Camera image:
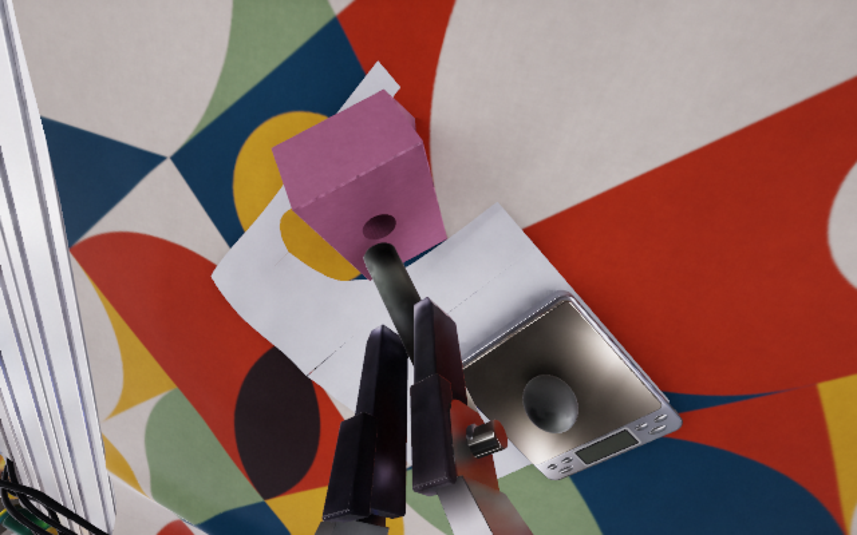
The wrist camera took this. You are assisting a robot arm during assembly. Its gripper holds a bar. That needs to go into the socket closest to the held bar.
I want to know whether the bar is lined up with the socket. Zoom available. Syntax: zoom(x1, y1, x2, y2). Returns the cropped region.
zoom(300, 210, 450, 360)
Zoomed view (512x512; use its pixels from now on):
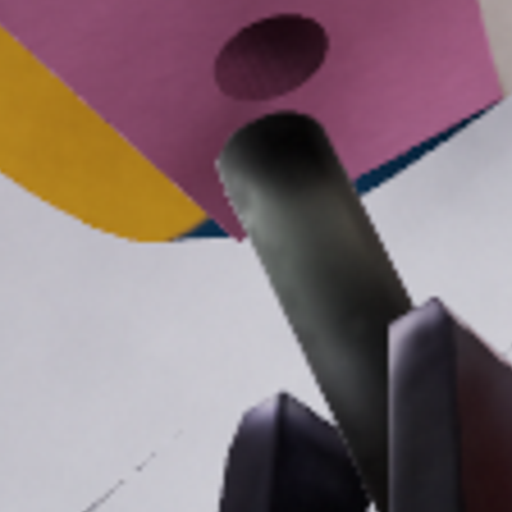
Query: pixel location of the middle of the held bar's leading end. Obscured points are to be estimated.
(258, 124)
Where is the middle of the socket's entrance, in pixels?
(272, 59)
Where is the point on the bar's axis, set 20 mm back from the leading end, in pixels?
(321, 253)
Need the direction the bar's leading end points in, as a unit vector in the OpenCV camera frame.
[-0.46, -0.86, 0.24]
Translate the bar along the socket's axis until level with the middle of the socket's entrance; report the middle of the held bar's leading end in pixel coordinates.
(241, 89)
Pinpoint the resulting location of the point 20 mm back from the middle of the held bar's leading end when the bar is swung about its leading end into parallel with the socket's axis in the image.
(316, 243)
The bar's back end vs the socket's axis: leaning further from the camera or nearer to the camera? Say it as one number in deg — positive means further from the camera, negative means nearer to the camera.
12
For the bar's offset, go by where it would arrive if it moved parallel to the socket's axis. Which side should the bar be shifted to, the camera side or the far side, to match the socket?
The camera side, 3 mm.
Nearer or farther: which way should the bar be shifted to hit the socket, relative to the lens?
Nearer
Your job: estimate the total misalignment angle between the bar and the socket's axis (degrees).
12
